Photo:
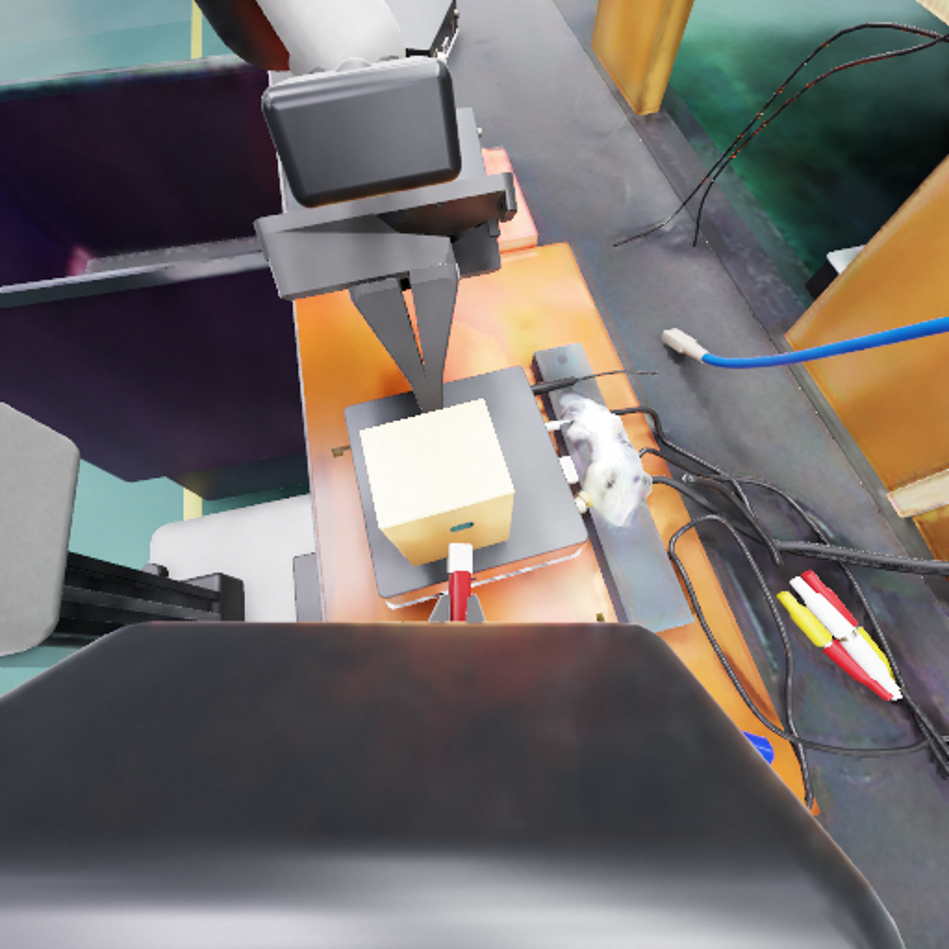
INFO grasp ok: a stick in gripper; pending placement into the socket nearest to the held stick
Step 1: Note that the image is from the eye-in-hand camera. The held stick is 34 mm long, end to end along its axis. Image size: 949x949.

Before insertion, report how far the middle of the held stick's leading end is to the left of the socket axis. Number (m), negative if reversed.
0.0025

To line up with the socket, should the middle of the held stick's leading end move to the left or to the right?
right

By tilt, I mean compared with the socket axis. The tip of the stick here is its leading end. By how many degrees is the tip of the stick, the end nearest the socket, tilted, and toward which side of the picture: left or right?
16° to the right

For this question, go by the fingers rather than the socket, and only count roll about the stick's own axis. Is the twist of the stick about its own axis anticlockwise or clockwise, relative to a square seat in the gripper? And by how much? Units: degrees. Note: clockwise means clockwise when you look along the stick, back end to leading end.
Unclear from this view: probably between 47 degrees clockwise and 8 degrees clockwise. I'd look again from closer, or from another side.

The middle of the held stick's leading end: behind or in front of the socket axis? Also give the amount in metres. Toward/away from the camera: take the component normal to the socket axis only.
Can't tell exactly from this view: somewhere between 0.0140 m in front and 0.0030 m in front. A closer look or another angle would help.
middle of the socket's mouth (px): [462, 526]
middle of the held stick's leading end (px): [460, 544]
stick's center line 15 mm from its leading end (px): [459, 586]
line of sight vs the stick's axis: 76 degrees
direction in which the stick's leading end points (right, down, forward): [0.00, -0.92, 0.39]

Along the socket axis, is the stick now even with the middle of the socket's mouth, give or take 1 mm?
no
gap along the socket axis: 0.0080 m
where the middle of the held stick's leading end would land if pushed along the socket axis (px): [454, 524]
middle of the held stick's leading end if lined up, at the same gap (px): [467, 546]
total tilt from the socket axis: 16 degrees
